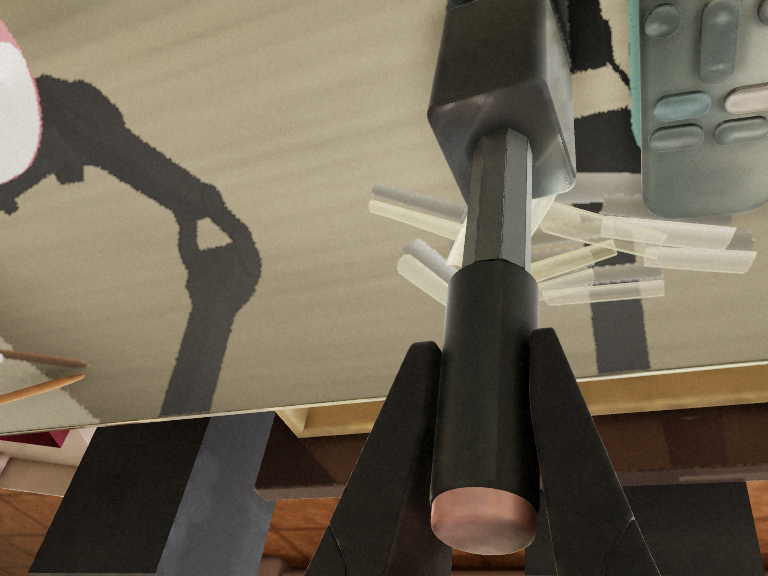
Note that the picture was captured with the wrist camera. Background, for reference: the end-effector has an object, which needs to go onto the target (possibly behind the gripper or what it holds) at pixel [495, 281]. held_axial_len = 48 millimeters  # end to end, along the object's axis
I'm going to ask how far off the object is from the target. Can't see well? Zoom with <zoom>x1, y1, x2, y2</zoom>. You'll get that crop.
<zoom>290, 170, 630, 510</zoom>
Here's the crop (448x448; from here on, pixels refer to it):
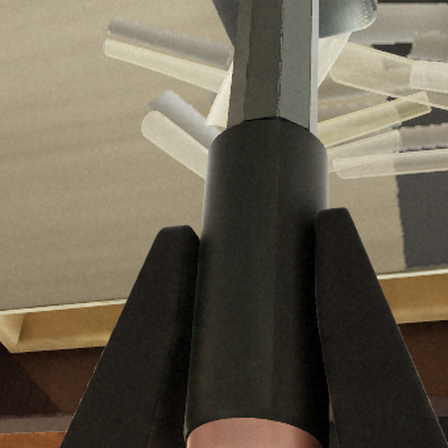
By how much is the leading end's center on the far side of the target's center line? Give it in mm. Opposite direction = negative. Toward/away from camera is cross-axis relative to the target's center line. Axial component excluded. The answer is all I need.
2.2
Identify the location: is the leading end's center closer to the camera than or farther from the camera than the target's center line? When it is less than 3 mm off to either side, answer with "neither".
neither
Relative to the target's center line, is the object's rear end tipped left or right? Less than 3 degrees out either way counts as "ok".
ok
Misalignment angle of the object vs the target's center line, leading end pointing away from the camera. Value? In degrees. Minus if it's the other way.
-0.5
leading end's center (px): [267, 160]
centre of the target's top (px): [270, 147]
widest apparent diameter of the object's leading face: 121 px
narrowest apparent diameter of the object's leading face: 79 px
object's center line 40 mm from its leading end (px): [256, 422]
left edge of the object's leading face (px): [207, 158]
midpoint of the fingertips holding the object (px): [251, 233]
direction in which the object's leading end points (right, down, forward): [0.13, -0.75, 0.65]
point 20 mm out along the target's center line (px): [264, 262]
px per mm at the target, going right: 7.1
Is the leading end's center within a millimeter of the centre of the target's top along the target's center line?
yes
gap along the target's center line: 0.6 mm
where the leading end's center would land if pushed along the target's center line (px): [267, 157]
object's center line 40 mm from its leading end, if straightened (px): [251, 420]
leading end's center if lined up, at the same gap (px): [270, 150]
